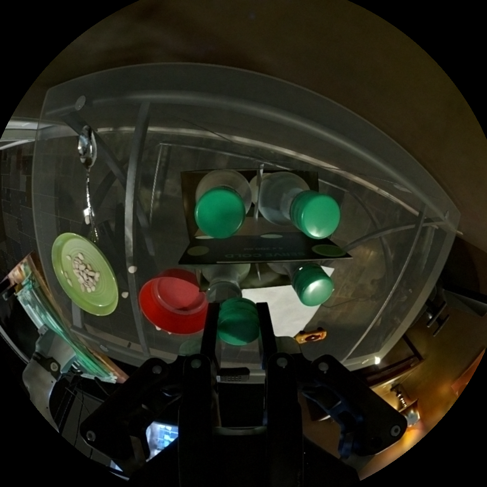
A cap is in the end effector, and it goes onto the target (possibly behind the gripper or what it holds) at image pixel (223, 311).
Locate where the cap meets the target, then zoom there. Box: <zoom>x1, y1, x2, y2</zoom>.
<zoom>190, 260, 290, 360</zoom>
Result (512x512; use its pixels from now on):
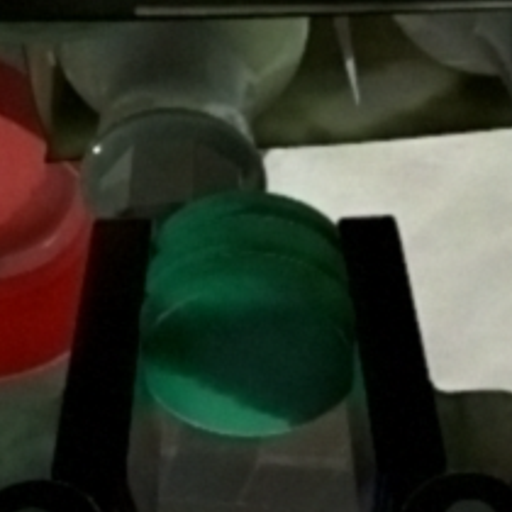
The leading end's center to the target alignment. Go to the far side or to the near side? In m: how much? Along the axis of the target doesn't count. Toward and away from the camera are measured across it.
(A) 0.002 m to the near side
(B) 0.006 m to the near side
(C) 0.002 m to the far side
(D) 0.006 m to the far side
C
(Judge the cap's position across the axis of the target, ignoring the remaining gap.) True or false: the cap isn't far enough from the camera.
True
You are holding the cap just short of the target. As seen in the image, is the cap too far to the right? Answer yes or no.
Yes
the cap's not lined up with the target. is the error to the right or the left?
to the right
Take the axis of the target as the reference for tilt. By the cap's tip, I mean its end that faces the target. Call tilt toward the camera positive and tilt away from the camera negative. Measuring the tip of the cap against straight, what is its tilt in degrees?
-4.0°
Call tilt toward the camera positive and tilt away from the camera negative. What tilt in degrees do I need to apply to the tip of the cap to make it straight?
+4.0°
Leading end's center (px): [250, 273]
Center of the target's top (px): [171, 261]
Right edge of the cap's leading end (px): [355, 272]
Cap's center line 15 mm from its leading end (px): [249, 358]
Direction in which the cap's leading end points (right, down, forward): [-0.01, -0.30, 0.95]
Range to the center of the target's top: 12.0 cm
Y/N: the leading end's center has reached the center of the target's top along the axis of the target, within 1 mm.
No
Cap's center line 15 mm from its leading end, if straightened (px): [258, 364]
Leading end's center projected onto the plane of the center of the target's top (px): [248, 249]
